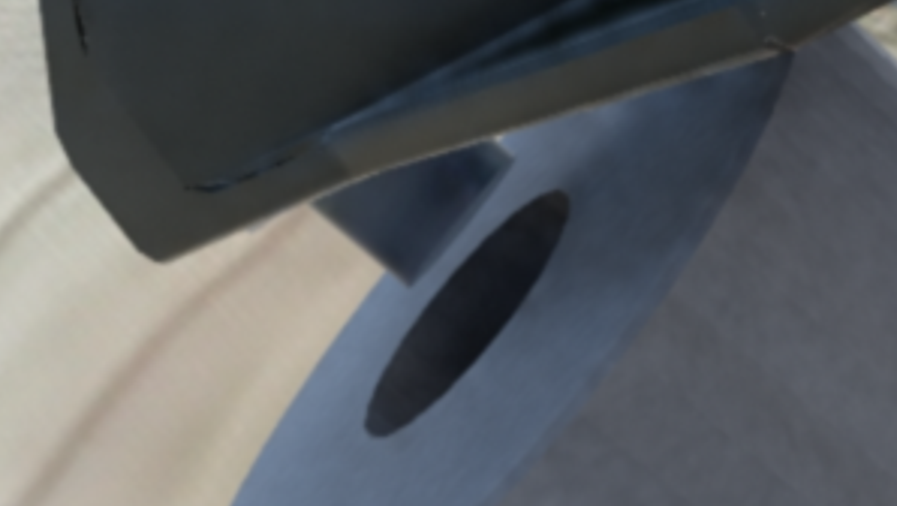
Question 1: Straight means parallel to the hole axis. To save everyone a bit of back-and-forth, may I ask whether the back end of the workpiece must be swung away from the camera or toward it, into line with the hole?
Toward
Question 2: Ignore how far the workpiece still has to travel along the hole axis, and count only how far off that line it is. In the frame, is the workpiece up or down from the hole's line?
It's up from the line in the frame.
